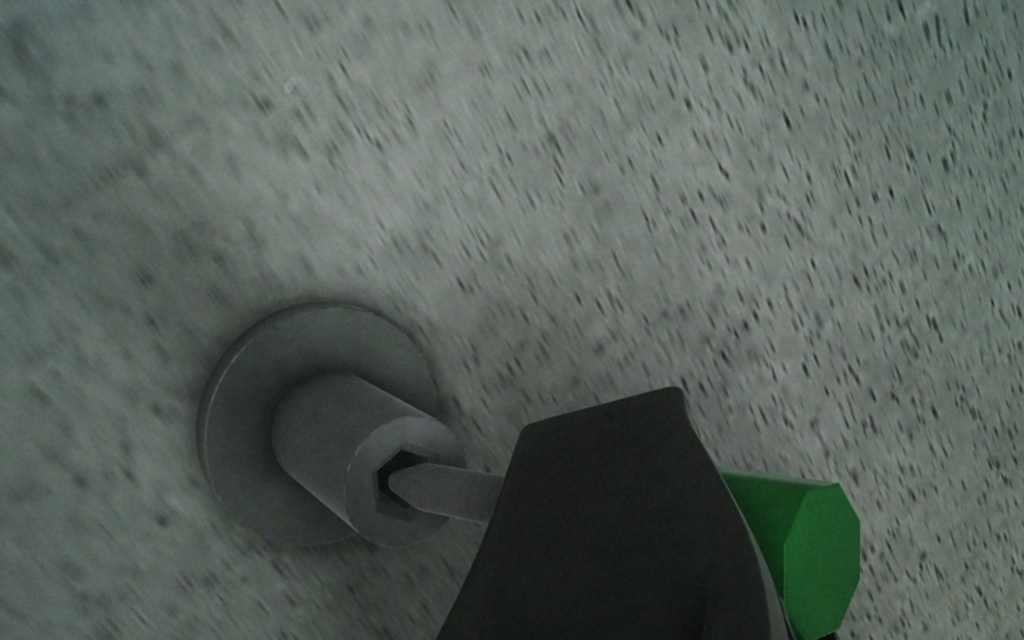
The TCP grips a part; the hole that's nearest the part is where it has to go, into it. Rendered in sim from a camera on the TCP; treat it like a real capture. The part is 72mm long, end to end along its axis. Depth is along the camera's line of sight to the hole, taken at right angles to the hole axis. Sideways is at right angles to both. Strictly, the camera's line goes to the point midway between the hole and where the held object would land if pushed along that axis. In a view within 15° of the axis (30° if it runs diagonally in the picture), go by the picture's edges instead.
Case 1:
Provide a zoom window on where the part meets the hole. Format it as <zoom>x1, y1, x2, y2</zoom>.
<zoom>270, 350, 560, 640</zoom>
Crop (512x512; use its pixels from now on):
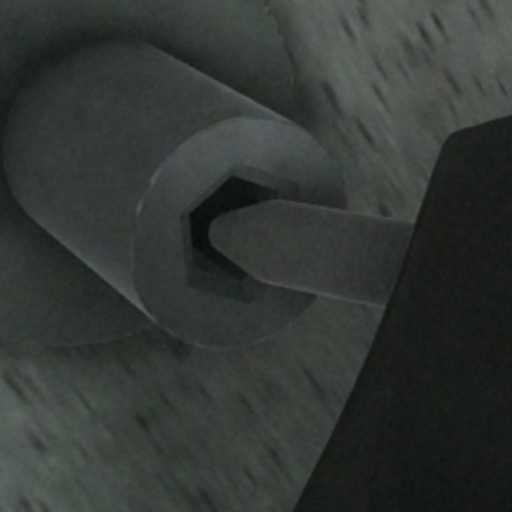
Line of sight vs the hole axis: 32°
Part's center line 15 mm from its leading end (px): (337, 253)
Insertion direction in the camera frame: [-0.52, -0.17, 0.84]
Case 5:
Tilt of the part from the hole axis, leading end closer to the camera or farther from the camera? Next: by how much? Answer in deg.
6° closer
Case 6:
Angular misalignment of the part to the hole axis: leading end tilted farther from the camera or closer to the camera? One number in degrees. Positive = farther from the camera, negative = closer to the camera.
-6
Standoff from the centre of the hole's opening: 6 mm
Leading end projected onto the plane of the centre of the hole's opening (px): (191, 210)
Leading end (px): (220, 231)
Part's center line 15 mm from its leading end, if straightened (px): (301, 287)
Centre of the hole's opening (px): (243, 234)
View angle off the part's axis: 40°
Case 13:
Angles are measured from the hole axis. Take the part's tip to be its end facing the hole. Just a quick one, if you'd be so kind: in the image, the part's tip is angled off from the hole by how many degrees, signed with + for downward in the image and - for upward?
+15°
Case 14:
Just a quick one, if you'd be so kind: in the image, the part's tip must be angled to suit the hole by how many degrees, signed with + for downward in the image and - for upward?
-15°
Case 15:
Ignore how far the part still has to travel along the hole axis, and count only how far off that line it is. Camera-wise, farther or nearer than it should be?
Nearer
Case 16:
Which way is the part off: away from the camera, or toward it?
toward
